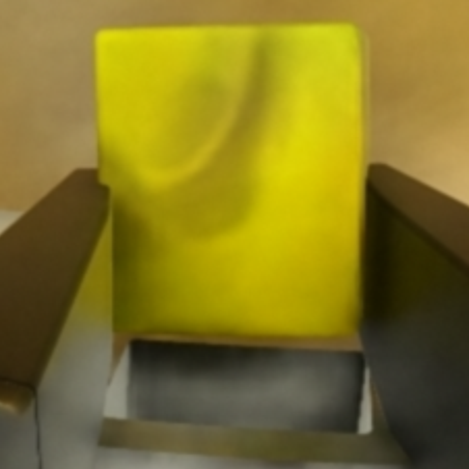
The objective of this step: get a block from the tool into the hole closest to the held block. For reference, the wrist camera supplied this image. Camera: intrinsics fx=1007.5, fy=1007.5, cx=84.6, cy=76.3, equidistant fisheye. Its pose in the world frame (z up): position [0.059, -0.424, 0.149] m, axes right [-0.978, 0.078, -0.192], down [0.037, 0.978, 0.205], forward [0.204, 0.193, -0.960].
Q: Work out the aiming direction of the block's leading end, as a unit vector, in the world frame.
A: [0.02, 0.98, 0.19]
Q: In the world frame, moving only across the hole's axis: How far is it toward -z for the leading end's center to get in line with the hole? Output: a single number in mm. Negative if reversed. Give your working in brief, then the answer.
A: Move to the right ≈ 0.6 mm, along [-1.00, 0.08, -0.02]
Move further from the camera ≈ -4.0 mm, along [0.02, 0.00, -1.00]
z: 0.6 × -0.02 + -4.0 × -1.0 = 4.0 mm
=> -4.0
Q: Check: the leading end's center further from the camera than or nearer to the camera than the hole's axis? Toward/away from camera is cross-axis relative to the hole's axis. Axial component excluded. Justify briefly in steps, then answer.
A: Leading end at (239, 321), hole at (241, 383)
Gap along the axis ≈ 5.7 mm
Pushed straight in, it lands at (237, 366)
Its miss has a component of 17.1 px further from the camera
Scale that way ≈ 4.28 px/mm
Offset = 17.1 / 4.28 = 4.0 mm
=> Further
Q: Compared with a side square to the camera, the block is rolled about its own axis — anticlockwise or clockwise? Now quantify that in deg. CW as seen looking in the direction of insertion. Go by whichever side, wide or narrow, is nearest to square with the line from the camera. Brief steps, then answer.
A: Across its leading end, its midline runs from (118, 316) to (365, 323)
Square to the camera, that would run from (115, 320) to (364, 319)
So it's rolled about 9° clockwise
=> Clockwise, 9 deg
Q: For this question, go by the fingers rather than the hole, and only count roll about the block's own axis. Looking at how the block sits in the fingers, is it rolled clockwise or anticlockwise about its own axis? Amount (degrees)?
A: Clockwise, 16 deg
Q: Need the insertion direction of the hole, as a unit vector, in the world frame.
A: [0.08, 1.00, 0.00]
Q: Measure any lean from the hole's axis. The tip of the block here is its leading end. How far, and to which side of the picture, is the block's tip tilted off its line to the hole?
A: 3° to the right
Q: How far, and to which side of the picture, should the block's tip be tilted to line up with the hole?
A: 3° to the left
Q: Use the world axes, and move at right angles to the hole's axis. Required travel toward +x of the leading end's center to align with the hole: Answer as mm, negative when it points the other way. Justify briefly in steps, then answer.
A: Move to the right ≈ 0.6 mm, along [-1.00, 0.08, -0.02]
Move further from the camera ≈ -4.0 mm, along [0.02, 0.00, -1.00]
x: 0.6 × -1.0 + -4.0 × 0.02 = -0.7 mm
=> -0.7
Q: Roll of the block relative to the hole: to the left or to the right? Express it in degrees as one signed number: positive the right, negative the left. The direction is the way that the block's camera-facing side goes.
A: -6
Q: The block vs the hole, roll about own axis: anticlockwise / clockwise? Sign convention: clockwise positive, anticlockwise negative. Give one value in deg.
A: 6
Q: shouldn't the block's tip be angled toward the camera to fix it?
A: no
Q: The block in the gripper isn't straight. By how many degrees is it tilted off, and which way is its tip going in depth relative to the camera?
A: 11°, tip toward the camera
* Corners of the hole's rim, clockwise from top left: (125, 337), (366, 351), (377, 434), (97, 416)
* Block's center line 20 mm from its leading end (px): (239, 141)
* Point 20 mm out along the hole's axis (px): (251, 212)
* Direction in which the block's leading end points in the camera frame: [0.02, 1.00, 0.01]
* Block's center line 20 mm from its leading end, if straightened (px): (248, 148)
